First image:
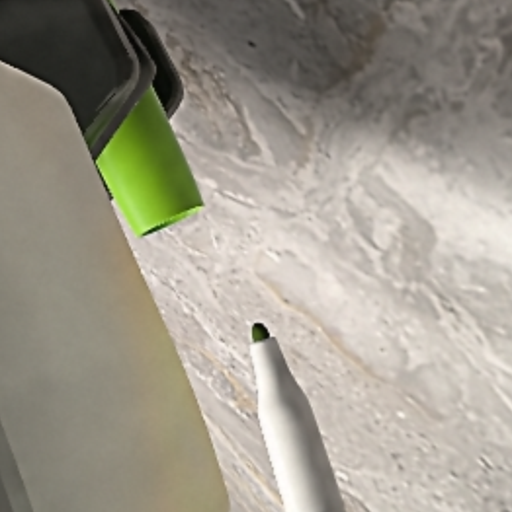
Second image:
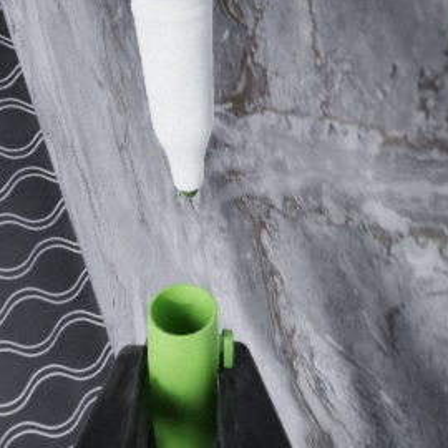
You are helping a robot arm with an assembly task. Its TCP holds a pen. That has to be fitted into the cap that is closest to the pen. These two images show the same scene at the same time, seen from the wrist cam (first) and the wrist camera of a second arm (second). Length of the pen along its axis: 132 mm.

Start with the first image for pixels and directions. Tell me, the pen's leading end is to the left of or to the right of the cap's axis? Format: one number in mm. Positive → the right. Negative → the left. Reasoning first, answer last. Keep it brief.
Leading end at (256, 322), cap at (171, 221)
Gap along the axis ≈ 18.5 mm
Pushed straight in, it lands at (201, 207)
Its miss has a component of 33.6 px to the right
Scale that way ≈ 6.93 px/mm
Offset = 33.6 / 6.93 = 4.8 mm
Final answer: +4.8
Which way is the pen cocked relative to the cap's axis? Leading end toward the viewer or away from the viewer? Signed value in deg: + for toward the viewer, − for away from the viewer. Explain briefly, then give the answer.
If it were straight, the pen would be seen about 94° from end-on
It's seen about 93° from end-on
Its rear end leans 94 - 93 = 1° toward the viewer, so its leading end points away from the viewer
Final answer: -1
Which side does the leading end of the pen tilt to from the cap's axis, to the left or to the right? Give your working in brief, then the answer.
Leading end at (256, 322)
20 mm back along its center line: (297, 450)
If it were straight, that would be at (314, 443)
The difference has a component of 19.0 px to the left
At about 6.75 px/mm, that's 19.0 / 6.75 = 2.8 mm
Its rear end leans asin(2.8 / 20) = 8° that way, so its leading end points to the right
Final answer: Right
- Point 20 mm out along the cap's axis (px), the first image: (231, 345)
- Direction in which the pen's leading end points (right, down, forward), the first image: [-0.30, -0.95, -0.08]
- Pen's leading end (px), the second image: (190, 196)
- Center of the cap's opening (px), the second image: (182, 309)
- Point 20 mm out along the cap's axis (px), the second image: (179, 208)
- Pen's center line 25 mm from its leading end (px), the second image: (175, 40)
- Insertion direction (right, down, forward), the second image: [0.00, 0.85, 0.53]
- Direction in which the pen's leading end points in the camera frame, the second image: [0.06, 0.77, 0.63]
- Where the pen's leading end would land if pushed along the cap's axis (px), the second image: (191, 286)
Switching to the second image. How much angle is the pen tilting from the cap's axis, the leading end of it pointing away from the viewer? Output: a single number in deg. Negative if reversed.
+7
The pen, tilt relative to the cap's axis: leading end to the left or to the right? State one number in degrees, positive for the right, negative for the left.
+3
